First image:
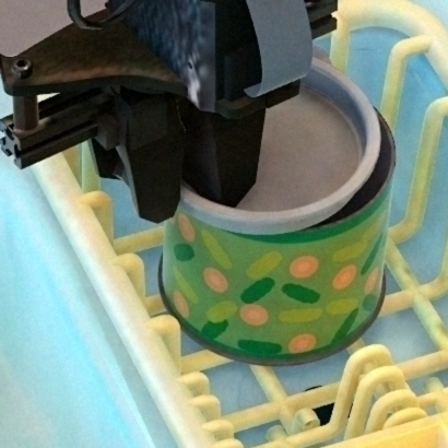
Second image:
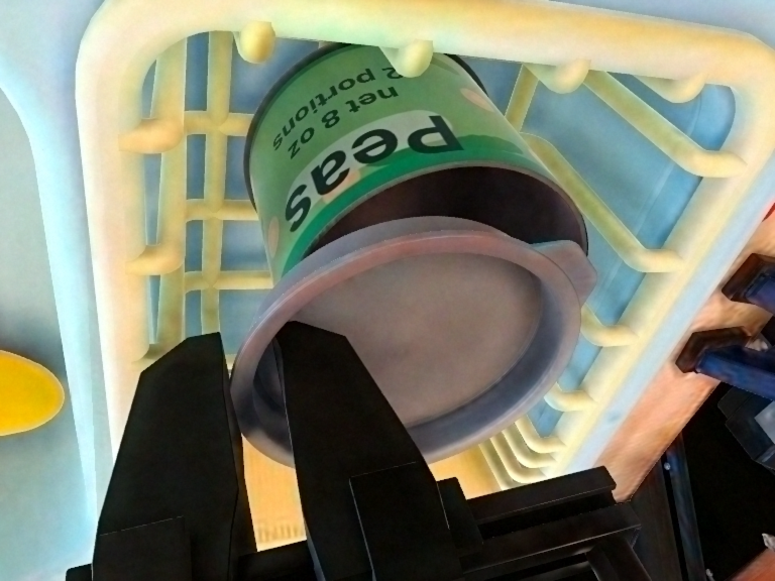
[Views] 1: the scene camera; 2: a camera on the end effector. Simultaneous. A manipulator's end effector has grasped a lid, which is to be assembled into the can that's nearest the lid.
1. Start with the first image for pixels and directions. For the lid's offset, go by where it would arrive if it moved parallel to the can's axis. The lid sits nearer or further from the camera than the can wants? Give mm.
Nearer, 8.4 mm.
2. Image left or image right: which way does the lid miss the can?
Image left
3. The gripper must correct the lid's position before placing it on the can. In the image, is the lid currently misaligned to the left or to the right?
To the left
